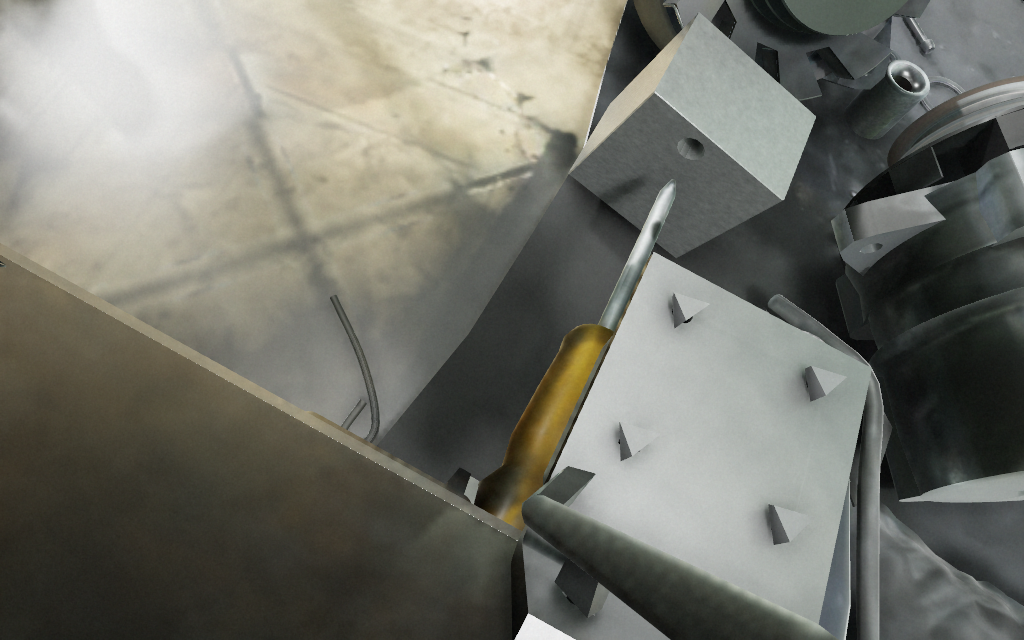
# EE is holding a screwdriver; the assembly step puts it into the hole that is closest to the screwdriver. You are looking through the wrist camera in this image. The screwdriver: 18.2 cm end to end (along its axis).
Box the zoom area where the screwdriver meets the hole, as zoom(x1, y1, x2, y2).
zoom(600, 120, 730, 250)
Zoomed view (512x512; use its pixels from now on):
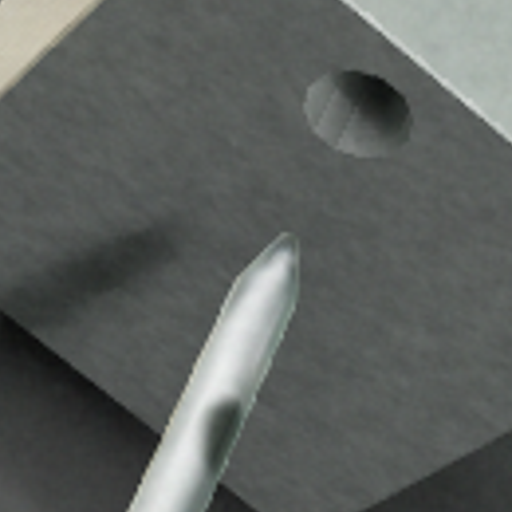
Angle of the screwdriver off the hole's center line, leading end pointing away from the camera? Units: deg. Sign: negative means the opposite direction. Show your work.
If it were straight, the screwdriver would be seen about 48° from end-on
It's seen about 39° from end-on
Its tail end leans 48 - 39 = 9° towards the camera, so its leading end points away from the camera
So: 9
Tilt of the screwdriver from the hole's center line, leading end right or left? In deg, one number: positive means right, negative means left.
-1
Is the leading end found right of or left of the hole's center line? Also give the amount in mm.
left, 0.5 mm
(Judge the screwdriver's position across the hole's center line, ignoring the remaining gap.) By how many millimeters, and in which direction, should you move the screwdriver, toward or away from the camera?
2.3 mm toward the camera
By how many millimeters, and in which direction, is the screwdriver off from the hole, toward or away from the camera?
2.3 mm away from the camera
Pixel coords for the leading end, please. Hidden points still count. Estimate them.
[289, 240]
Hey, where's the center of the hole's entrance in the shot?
[357, 114]
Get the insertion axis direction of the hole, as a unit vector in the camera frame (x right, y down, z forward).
[0.45, -0.78, 0.43]
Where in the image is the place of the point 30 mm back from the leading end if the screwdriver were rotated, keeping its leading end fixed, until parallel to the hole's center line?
[179, 459]
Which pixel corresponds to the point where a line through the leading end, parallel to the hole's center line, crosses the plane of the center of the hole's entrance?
[346, 127]
